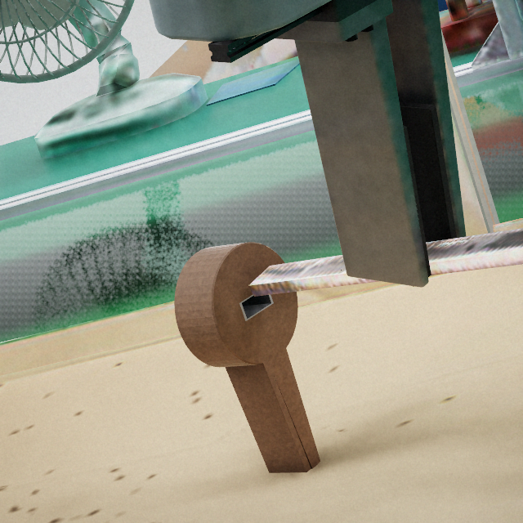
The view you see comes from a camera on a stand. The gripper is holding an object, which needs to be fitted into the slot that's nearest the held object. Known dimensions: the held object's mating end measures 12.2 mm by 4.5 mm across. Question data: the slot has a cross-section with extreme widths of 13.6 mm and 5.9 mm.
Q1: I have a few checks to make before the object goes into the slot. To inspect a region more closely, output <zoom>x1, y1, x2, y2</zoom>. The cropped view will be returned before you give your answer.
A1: <zoom>220, 190, 390, 360</zoom>
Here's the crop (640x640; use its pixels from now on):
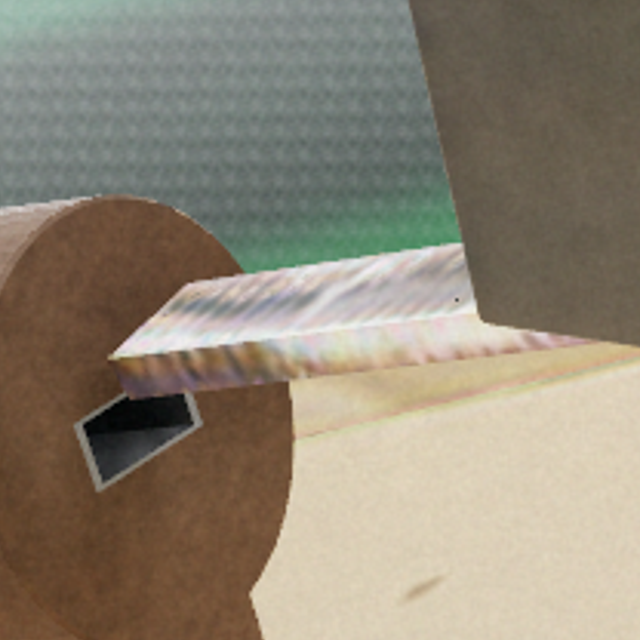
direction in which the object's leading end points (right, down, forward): [-0.71, 0.10, 0.70]
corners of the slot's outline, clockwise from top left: (81, 424), (174, 365), (194, 424), (103, 484)
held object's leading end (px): (153, 342)
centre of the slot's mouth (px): (138, 424)

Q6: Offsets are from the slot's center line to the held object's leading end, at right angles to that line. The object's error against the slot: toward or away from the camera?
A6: Toward

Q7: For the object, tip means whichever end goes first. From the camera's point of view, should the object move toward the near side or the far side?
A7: Toward the far side.

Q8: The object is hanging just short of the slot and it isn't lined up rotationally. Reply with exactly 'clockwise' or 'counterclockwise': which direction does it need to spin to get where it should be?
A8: clockwise

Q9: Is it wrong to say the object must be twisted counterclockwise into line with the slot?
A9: Yes
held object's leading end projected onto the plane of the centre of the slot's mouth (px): (124, 345)
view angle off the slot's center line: 46°
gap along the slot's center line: 4 mm
